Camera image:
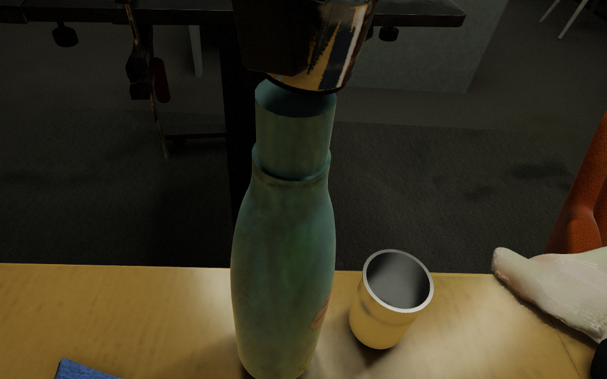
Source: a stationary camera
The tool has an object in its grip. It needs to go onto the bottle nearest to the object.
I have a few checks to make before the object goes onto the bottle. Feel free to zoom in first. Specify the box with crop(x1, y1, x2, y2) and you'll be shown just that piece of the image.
crop(220, 0, 390, 170)
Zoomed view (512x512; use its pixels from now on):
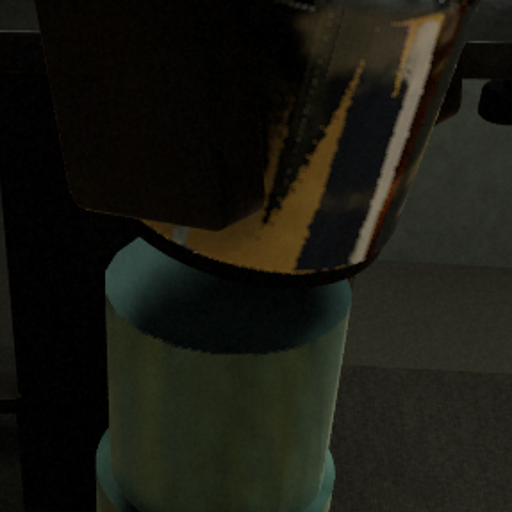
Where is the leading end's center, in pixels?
(246, 196)
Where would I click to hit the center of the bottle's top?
(228, 281)
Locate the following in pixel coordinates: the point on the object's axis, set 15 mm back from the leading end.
(273, 81)
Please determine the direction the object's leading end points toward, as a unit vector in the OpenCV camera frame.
[-0.21, 0.61, 0.76]
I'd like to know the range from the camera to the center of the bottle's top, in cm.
14.7 cm
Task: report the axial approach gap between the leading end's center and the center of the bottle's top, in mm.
10.6
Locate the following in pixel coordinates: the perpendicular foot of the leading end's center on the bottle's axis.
(234, 205)
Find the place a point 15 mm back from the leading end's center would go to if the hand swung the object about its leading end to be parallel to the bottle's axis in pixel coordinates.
(257, 73)
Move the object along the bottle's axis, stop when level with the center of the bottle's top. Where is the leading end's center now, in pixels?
(240, 272)
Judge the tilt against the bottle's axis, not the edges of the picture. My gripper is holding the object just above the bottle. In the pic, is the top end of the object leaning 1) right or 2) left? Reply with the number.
1
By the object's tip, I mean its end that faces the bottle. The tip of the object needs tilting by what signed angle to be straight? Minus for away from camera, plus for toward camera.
+5°
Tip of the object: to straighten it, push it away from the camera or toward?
Toward
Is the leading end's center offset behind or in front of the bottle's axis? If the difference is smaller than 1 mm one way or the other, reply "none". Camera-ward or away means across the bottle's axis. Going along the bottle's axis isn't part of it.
behind
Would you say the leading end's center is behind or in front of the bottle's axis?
behind
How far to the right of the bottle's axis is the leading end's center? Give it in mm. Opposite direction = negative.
+1.4
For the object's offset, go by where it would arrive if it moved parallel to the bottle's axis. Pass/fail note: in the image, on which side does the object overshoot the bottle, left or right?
Right
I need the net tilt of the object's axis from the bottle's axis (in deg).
9
